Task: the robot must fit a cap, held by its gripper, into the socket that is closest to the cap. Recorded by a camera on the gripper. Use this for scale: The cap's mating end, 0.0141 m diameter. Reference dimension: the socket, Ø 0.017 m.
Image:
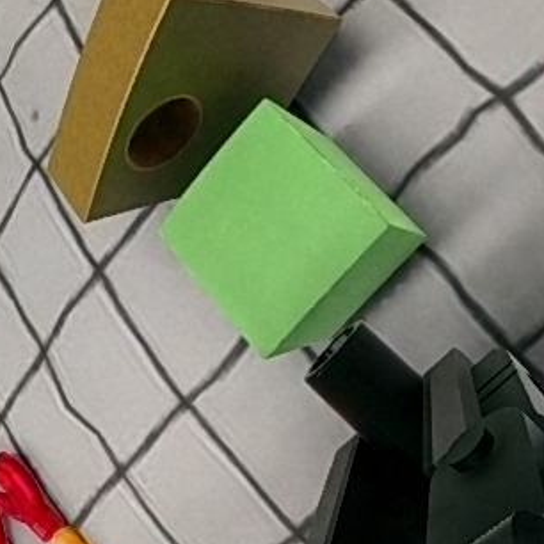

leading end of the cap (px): [331, 348]
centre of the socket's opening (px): [164, 133]
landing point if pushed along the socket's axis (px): [141, 137]
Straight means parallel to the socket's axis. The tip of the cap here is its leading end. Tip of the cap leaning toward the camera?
Yes
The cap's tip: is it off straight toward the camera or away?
Toward, by 15°.
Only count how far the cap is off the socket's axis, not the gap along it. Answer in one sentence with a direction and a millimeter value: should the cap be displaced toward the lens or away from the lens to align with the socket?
It should be displaced 5 mm away from the lens.
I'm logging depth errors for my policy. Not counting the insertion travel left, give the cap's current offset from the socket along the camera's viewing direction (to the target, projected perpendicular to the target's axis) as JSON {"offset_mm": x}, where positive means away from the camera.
{"offset_mm": -5}
